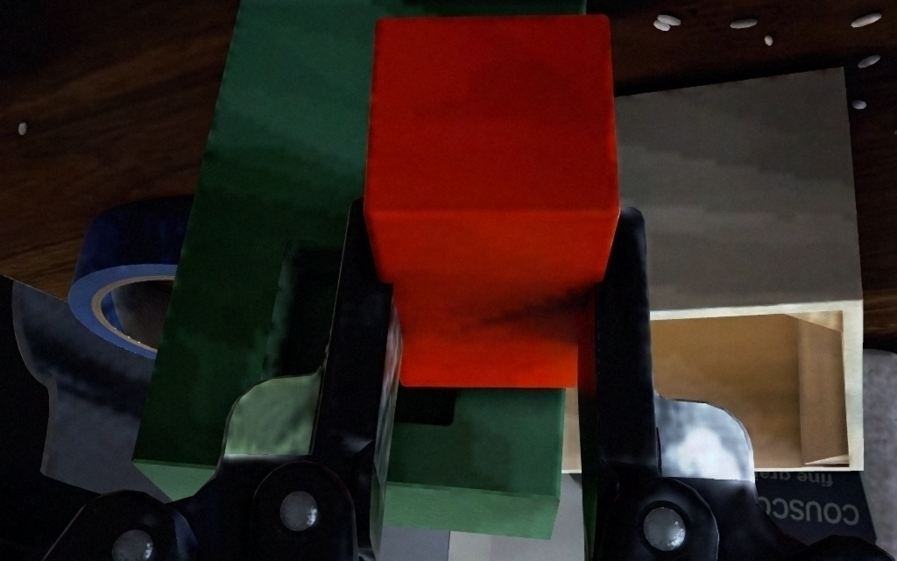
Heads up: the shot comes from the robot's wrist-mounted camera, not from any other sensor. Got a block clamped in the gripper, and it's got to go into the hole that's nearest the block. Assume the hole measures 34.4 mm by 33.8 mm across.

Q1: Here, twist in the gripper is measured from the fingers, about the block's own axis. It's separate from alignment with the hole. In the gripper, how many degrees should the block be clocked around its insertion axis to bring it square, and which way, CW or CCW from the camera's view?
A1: 3° CW
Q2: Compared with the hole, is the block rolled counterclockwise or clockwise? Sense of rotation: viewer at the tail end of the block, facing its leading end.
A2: counterclockwise
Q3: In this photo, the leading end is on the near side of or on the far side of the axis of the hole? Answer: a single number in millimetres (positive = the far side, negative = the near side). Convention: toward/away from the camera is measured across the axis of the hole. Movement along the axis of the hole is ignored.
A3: -4
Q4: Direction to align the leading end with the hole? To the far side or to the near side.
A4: far side
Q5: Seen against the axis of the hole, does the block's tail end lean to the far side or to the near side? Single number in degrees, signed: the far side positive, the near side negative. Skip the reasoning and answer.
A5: -1
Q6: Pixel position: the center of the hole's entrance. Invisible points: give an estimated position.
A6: [366, 327]
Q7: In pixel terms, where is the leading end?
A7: [489, 308]
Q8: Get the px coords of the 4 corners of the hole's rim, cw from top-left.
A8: [286, 237], [470, 250], [452, 426], [254, 409]
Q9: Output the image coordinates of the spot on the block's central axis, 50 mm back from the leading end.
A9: [491, 150]
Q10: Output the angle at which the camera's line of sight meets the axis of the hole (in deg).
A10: 24 degrees
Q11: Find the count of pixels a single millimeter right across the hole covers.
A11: 5.6
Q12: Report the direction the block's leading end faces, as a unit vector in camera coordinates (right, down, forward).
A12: [0.03, 0.42, 0.91]
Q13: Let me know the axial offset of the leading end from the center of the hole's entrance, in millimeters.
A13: 9 mm
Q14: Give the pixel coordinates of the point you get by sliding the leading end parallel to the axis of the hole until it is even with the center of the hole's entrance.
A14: [489, 329]
